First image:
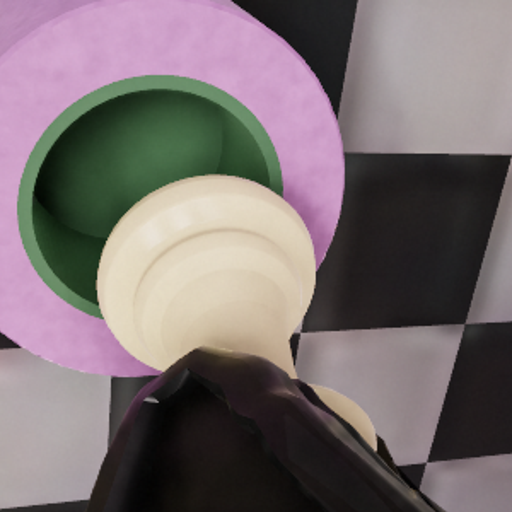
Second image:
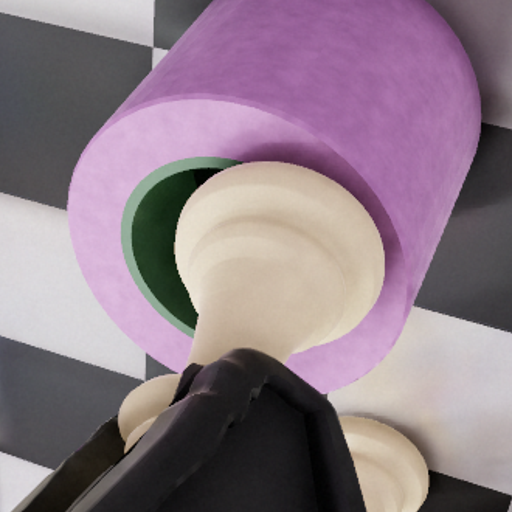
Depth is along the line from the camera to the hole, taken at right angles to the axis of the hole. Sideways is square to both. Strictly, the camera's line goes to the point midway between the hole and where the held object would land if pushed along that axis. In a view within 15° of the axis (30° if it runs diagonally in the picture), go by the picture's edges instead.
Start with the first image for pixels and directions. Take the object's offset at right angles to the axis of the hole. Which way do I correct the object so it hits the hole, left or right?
left
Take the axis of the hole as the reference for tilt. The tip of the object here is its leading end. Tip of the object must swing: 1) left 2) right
1
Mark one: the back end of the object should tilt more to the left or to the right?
right
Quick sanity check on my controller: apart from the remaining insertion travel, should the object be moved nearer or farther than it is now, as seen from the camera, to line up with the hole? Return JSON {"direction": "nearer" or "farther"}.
{"direction": "nearer"}
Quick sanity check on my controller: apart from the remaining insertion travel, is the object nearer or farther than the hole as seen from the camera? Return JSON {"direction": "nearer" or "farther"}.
{"direction": "farther"}
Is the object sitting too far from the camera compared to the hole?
Yes
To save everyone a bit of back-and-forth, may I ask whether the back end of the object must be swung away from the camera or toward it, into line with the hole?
Toward
